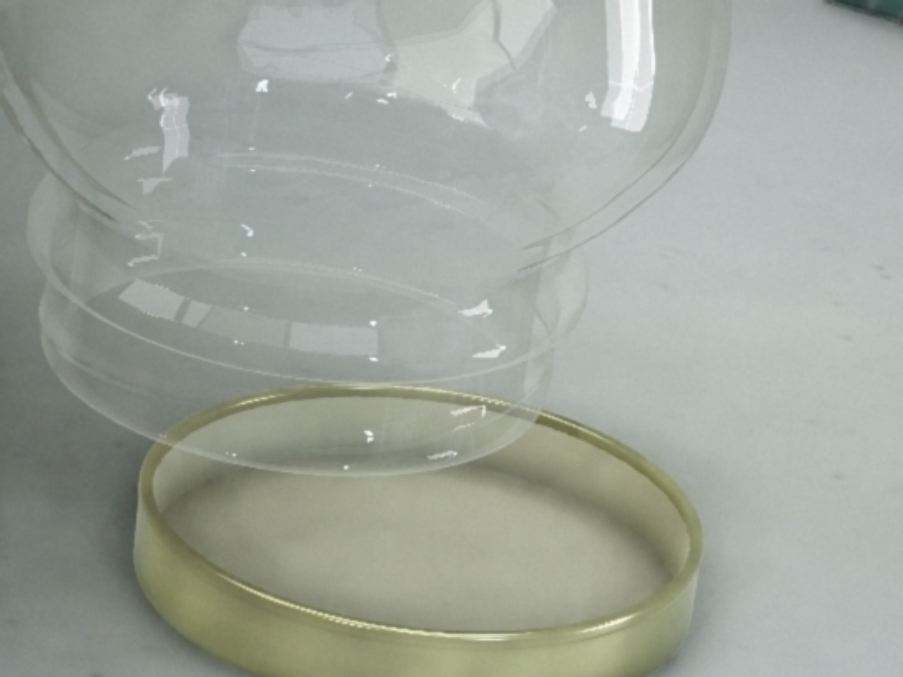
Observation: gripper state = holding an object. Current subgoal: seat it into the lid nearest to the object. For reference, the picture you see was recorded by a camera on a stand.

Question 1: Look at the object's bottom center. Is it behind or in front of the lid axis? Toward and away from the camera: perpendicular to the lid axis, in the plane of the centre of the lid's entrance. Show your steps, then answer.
Bottom at (294, 366), lid at (423, 502)
Gap along the axis ≈ 13.6 mm
Pushed straight in, it lands at (282, 471)
Its miss has a component of 13.5 px away from the viewer
Scale that way ≈ 3.72 px/mm
Offset = 13.5 / 3.72 = 3.6 mm
So: Behind
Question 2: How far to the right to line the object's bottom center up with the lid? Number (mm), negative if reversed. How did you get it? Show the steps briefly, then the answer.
Bottom at (294, 366), lid at (423, 502)
Gap along the axis ≈ 13.6 mm
Pushed straight in, it lands at (282, 471)
Its miss has a component of 143.9 px to the left
Scale that way ≈ 8.61 px/mm
Offset = 143.9 / 8.61 = 16.7 mm
So: +16.7
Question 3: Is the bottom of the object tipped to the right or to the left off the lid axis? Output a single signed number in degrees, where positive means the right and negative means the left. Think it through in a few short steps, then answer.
Bottom at (294, 366)
30 mm back along its center line: (325, 125)
If it were straight, that would be at (321, 124)
The difference has a component of 3.8 px to the right
At about 8.92 px/mm, that's 3.8 / 8.92 = 0.4 mm
Its top leans asin(0.4 / 30) = 1° that way, so its bottom points to the left
So: -1
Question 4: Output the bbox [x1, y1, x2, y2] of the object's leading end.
[39, 261, 543, 480]
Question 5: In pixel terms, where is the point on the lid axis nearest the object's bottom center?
(437, 396)
